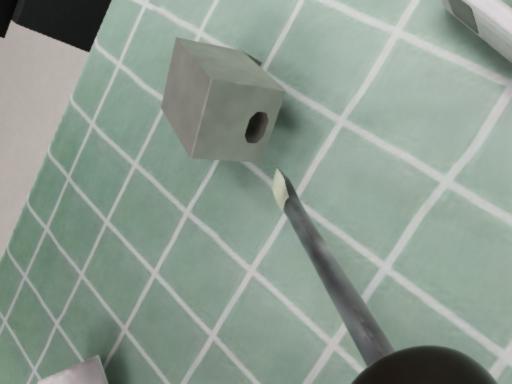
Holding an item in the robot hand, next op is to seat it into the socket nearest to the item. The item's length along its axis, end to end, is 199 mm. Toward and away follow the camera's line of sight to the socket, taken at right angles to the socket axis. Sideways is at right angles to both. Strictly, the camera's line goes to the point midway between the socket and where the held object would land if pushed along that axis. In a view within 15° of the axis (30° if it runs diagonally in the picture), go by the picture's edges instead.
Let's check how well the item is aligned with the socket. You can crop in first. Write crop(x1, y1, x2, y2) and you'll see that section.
crop(200, 50, 390, 240)
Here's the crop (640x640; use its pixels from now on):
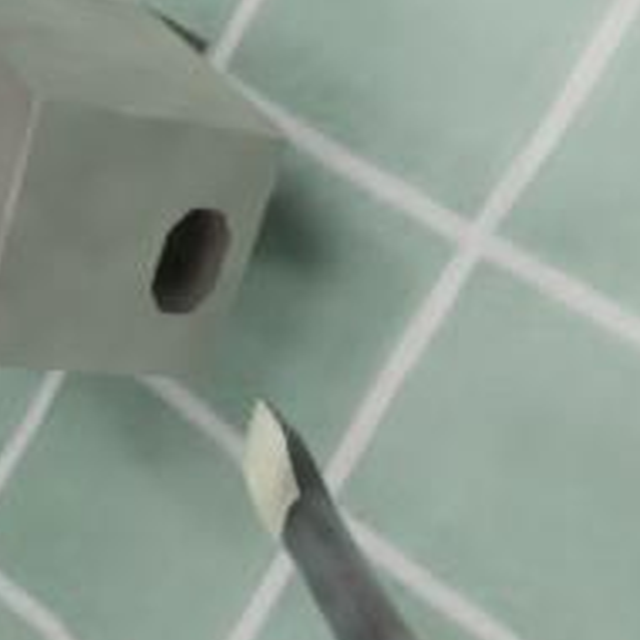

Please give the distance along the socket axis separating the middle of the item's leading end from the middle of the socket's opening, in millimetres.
20.7 mm

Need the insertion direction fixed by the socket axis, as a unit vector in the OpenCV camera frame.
[-0.40, -0.56, 0.72]

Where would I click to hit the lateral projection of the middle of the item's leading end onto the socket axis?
[271, 355]

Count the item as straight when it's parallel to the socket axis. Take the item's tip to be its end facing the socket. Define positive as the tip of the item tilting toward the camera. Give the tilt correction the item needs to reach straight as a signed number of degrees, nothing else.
21

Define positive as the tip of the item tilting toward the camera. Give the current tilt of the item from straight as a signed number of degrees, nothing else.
-21

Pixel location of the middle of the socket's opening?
[190, 262]

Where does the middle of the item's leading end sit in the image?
[252, 430]

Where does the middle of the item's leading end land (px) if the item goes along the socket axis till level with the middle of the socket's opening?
[175, 333]

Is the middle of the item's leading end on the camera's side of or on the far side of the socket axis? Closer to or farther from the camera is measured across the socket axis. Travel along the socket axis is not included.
Far side

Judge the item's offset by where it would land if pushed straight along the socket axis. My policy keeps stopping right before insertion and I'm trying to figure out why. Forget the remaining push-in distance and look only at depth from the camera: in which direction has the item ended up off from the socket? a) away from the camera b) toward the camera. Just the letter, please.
a

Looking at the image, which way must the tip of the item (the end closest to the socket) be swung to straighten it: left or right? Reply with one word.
left

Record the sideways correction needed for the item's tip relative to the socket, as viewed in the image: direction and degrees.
Left, 2°
